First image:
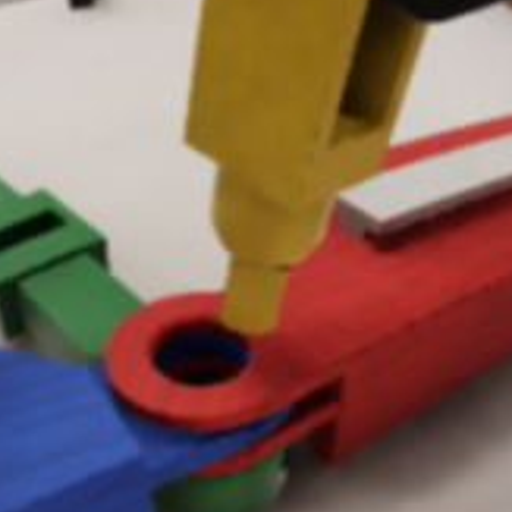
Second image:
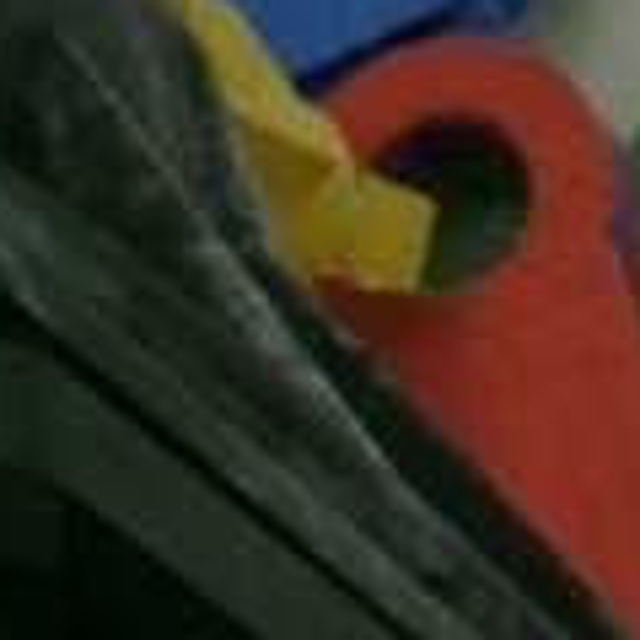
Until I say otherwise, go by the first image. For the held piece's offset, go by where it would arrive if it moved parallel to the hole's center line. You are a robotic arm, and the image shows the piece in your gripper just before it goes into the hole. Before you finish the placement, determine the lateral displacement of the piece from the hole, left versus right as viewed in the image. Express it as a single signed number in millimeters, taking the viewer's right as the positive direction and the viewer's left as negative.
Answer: +8.2 mm
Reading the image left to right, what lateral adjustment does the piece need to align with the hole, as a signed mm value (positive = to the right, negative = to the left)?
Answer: -8.2 mm
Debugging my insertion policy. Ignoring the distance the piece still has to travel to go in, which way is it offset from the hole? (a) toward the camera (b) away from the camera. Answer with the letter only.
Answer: a
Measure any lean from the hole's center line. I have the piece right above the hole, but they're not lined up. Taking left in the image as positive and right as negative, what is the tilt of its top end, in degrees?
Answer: -7°
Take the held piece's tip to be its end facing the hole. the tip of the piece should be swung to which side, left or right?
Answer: right
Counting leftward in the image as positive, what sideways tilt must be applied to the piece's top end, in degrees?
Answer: 7°
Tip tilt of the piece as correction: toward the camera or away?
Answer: As correction, the tip should be tilted 4° toward the camera.
